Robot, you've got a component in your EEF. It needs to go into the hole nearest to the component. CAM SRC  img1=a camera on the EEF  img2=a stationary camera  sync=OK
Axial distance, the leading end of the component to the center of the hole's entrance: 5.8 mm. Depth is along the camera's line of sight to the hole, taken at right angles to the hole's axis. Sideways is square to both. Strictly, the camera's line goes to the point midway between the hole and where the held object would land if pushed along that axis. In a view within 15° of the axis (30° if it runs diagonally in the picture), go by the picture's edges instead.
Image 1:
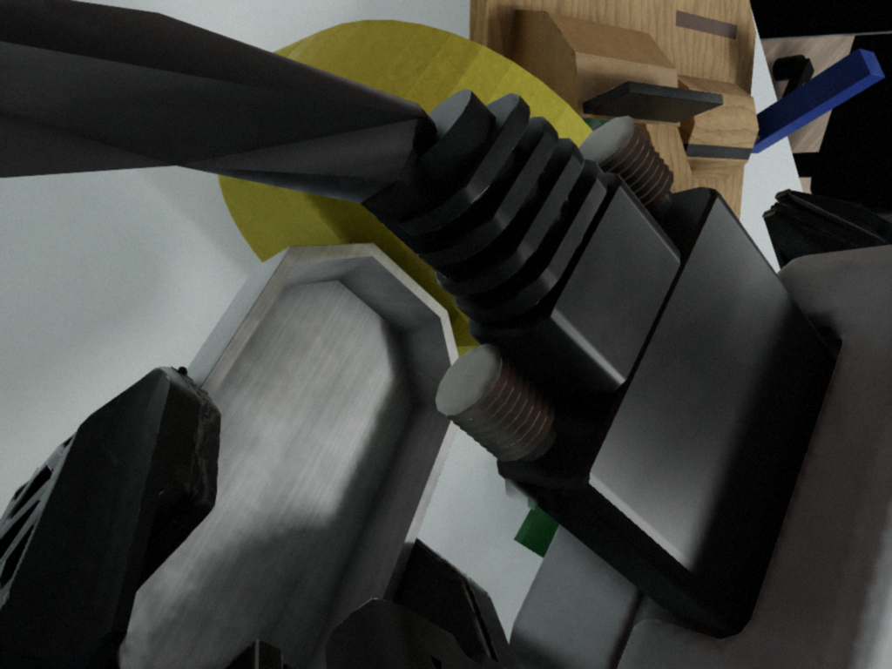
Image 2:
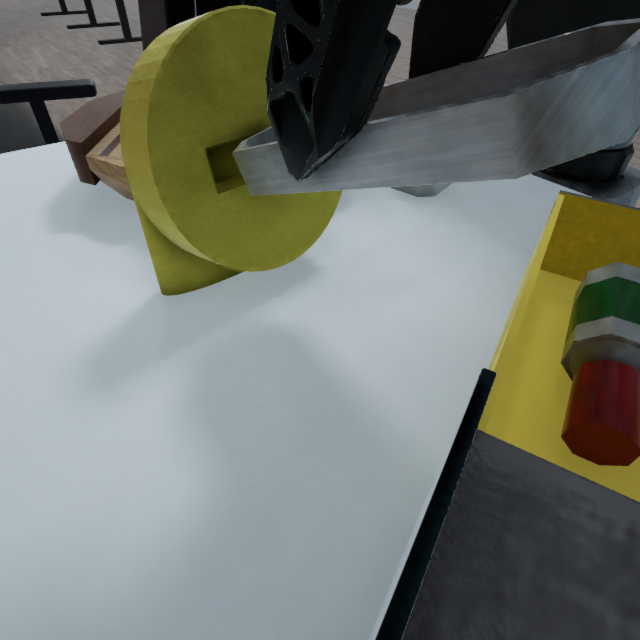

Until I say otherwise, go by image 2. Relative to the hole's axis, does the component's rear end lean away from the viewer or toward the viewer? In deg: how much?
toward, 1.5°
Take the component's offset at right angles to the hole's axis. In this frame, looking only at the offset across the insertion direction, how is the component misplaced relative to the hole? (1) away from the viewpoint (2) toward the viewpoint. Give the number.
2
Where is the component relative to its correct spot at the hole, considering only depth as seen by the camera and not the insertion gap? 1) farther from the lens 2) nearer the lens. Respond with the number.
2
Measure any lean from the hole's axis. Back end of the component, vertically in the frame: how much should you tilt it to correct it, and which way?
7.3°, down
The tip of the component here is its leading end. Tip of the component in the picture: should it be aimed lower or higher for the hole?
higher
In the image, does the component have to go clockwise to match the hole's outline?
Yes.
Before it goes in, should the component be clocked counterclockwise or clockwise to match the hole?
clockwise
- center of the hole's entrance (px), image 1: (398, 275)
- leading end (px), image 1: (391, 286)
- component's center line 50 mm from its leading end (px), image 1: (309, 447)
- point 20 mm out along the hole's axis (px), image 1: (363, 331)
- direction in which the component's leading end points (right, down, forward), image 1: [0.33, -0.77, 0.54]
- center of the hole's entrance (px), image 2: (267, 153)
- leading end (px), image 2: (271, 149)
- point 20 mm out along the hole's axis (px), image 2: (294, 154)
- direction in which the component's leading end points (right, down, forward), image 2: [-0.67, -0.18, 0.72]
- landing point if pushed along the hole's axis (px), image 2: (264, 149)
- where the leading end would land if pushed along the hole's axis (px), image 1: (401, 270)
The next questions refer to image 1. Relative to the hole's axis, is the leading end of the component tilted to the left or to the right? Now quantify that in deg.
left, 4.2°
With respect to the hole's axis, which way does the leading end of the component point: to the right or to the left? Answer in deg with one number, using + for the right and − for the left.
-4.2
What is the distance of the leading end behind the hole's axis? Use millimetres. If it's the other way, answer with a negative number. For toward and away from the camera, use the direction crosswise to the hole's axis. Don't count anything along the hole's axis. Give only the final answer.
-3
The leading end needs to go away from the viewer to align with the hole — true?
yes
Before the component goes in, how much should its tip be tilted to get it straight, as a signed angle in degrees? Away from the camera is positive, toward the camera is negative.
-6.2°
